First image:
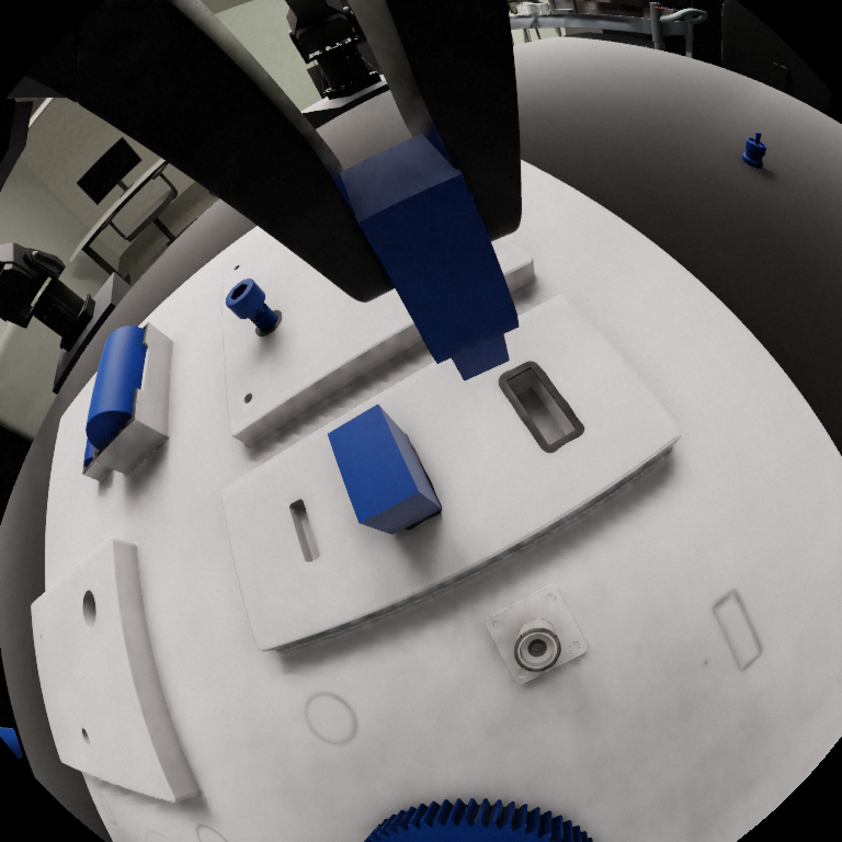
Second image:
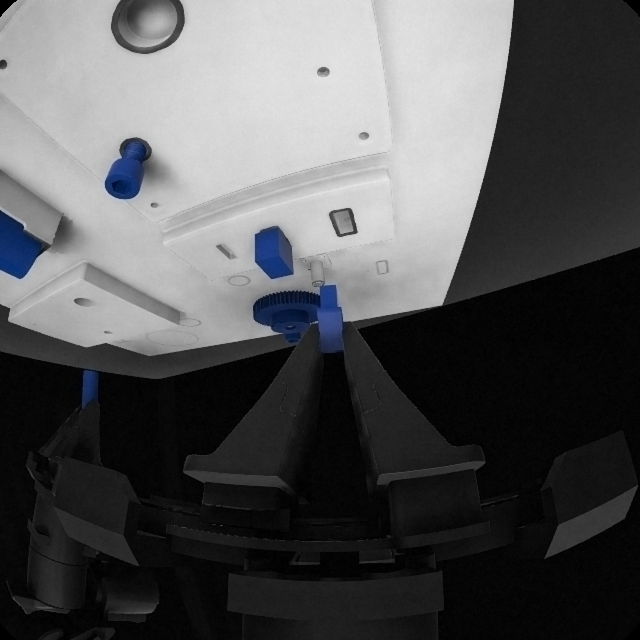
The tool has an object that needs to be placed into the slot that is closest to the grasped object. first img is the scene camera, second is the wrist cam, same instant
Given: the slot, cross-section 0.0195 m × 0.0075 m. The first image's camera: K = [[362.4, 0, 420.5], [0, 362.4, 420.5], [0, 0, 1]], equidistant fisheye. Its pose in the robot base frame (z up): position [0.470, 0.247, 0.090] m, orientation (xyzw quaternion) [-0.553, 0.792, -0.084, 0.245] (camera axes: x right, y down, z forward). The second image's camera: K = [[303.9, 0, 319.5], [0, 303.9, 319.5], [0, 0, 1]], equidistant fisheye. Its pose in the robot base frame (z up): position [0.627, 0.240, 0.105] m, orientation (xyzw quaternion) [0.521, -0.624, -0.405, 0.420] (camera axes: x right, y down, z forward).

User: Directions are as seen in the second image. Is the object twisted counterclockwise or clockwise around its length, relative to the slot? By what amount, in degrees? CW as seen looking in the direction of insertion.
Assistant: 8° clockwise
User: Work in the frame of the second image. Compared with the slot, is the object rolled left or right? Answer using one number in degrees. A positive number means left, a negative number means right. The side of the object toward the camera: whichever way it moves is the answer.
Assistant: -8
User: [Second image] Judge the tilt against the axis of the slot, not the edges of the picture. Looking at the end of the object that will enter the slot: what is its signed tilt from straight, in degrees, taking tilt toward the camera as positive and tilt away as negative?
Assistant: 7°
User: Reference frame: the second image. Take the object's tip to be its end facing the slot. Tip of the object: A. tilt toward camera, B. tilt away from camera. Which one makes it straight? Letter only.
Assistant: B
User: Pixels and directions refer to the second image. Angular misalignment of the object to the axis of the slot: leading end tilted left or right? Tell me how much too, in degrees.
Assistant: 4° right
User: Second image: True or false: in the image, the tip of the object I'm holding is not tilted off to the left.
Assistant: True
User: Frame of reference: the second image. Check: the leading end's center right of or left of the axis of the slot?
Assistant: left
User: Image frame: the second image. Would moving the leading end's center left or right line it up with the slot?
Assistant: right
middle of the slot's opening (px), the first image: (539, 403)
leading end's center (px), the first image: (461, 319)
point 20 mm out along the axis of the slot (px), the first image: (538, 354)
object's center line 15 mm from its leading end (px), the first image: (431, 250)
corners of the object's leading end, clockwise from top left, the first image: (420, 285), (459, 267), (510, 360), (464, 381)
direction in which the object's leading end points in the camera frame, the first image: [0.31, 0.27, 0.91]
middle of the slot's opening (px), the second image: (344, 223)
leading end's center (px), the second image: (329, 291)
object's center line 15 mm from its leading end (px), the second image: (331, 325)
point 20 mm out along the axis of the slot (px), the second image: (350, 257)
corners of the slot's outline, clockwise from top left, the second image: (332, 213), (348, 210), (354, 232), (340, 235)
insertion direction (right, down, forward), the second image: [-0.10, -0.94, 0.32]
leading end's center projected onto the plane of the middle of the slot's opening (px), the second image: (320, 225)
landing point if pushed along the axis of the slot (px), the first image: (493, 420)
